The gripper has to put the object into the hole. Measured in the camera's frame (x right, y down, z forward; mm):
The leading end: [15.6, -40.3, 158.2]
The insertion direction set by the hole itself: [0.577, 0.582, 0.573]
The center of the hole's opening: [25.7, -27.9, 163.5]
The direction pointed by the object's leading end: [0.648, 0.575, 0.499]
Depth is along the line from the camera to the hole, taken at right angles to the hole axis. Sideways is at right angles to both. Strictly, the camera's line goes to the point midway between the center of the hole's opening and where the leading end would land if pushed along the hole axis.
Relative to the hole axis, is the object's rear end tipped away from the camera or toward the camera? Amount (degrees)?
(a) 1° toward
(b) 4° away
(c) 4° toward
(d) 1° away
b
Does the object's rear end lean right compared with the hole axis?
no
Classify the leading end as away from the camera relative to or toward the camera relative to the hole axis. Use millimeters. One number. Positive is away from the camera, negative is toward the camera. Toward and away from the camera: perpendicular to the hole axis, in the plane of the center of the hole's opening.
5
